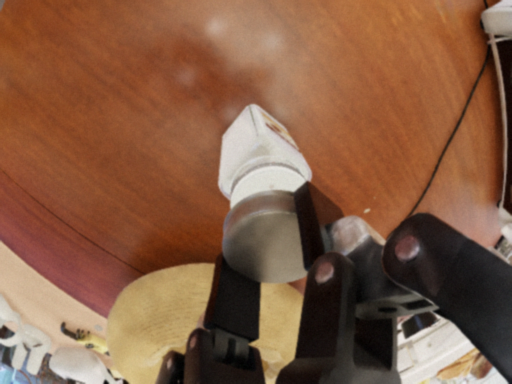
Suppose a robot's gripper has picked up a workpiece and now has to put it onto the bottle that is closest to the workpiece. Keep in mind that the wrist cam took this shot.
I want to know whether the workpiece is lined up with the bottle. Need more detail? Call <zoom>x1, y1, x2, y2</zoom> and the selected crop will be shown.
<zoom>160, 130, 340, 310</zoom>
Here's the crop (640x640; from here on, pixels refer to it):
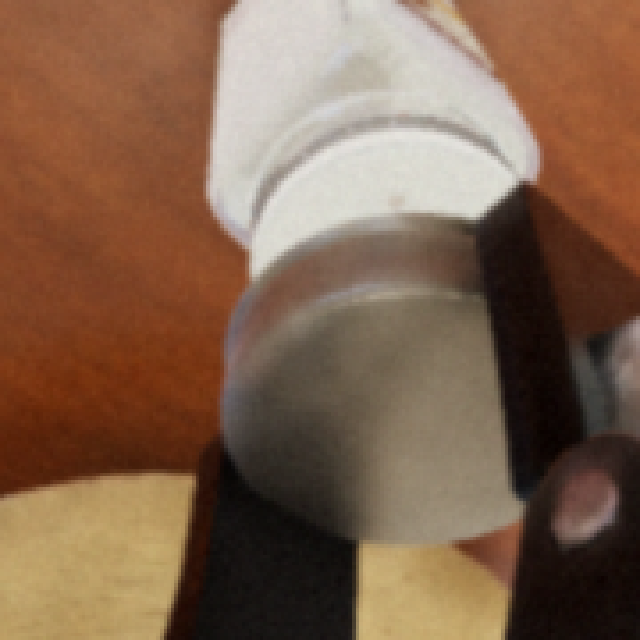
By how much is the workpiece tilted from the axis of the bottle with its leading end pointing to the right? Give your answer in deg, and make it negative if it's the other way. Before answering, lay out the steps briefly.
Leading end at x=410, y=365
10 mm back along its center line: x=412, y=425
If it were straight, that would be at x=423, y=424
The difference has a component of 10.6 px to the left
At about 8.92 px/mm, that's 10.6 / 8.92 = 1.2 mm
Its tail end leans asin(1.2 / 10) = 7° that way, so its leading end points to the right
=> 7
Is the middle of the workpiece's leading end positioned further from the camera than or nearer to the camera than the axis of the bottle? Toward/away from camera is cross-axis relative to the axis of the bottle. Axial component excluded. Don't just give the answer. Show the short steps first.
Leading end at x=410, y=365, bottle at x=400, y=277
Gap along the axis ≈ 15.5 mm
Pushed straight on, it lands at x=393, y=289
Its miss has a component of 9.3 px further from the camera
Scale that way ≈ 5.91 px/mm
Offset = 9.3 / 5.91 = 1.6 mm
=> further
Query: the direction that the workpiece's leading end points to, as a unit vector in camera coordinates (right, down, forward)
[0.03, -0.55, 0.84]
